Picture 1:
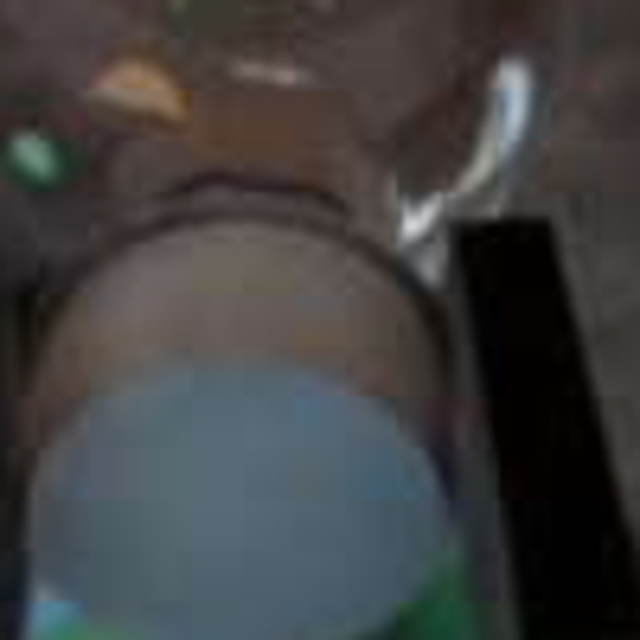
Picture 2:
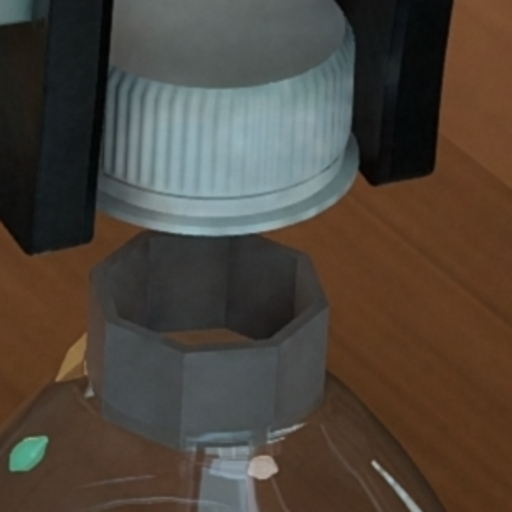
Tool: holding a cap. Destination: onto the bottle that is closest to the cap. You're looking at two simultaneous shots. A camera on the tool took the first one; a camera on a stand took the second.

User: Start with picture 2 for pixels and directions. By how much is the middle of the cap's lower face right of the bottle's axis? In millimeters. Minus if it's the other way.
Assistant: -1
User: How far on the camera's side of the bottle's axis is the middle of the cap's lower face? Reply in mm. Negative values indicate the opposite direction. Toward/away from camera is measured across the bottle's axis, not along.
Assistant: -3
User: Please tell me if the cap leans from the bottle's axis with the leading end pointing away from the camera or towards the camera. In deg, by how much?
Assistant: Towards, 1°
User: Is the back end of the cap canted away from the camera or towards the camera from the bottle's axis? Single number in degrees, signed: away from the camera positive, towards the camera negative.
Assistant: 1
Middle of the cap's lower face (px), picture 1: [241, 375]
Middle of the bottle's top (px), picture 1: [242, 298]
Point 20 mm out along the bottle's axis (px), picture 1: [236, 473]
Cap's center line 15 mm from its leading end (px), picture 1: [236, 521]
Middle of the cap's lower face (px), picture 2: [205, 158]
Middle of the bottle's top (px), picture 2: [208, 287]
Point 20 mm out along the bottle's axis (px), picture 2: [217, 117]
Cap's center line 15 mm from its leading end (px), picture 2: [210, 27]
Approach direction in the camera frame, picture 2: [-0.04, 0.87, 0.50]
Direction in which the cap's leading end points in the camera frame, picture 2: [-0.03, 0.88, 0.48]
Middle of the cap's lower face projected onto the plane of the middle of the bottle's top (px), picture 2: [199, 270]
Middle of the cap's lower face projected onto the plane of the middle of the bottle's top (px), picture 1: [244, 265]
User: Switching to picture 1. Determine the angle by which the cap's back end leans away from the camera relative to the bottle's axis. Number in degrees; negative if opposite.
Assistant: -1
